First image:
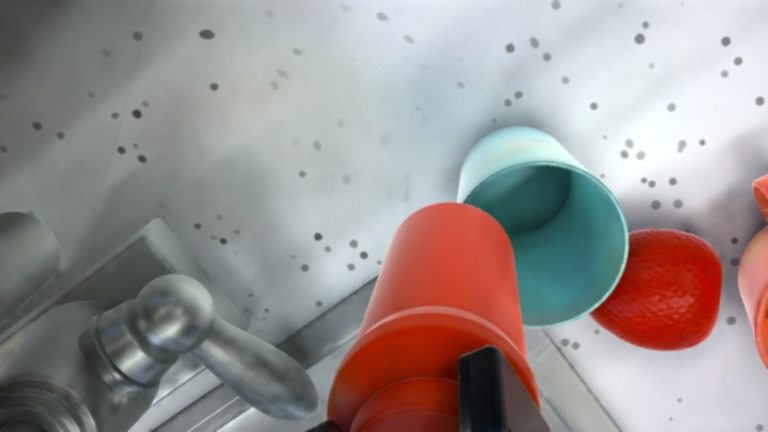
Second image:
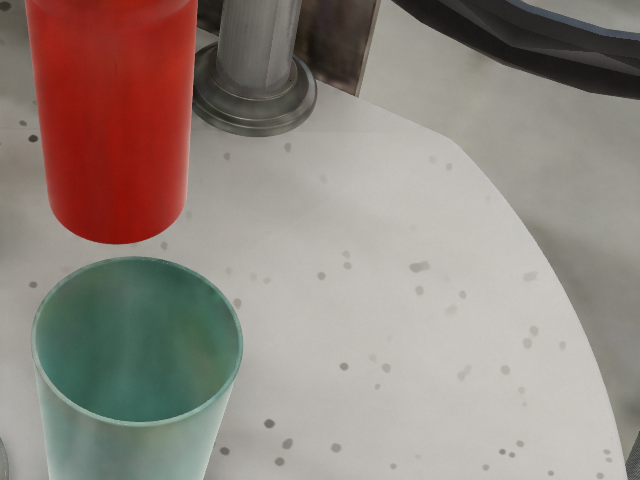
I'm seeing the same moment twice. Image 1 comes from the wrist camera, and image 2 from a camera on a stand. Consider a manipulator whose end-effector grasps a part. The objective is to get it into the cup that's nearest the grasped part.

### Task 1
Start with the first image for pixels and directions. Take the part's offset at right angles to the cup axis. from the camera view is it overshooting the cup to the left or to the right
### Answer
to the left
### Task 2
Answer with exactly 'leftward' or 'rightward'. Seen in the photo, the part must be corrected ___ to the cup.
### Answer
rightward
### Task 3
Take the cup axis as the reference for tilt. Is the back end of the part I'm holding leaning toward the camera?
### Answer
No.
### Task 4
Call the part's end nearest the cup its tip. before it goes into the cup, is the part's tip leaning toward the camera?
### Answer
yes
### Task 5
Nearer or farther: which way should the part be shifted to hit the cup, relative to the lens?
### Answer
Farther
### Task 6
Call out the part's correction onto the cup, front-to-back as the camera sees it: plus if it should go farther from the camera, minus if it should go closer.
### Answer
+9.1 mm
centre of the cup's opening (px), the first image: [538, 247]
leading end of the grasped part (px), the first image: [450, 259]
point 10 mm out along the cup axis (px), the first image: [543, 260]
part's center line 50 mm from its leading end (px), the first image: [440, 357]
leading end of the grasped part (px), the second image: [118, 197]
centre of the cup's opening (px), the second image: [138, 336]
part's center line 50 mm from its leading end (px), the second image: [112, 24]
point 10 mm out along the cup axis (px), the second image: [140, 310]
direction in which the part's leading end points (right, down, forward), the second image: [-0.08, 0.68, 0.73]
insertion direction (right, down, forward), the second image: [-0.15, 0.65, 0.75]
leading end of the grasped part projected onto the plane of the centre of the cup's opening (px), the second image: [114, 255]
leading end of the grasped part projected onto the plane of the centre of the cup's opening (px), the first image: [449, 232]
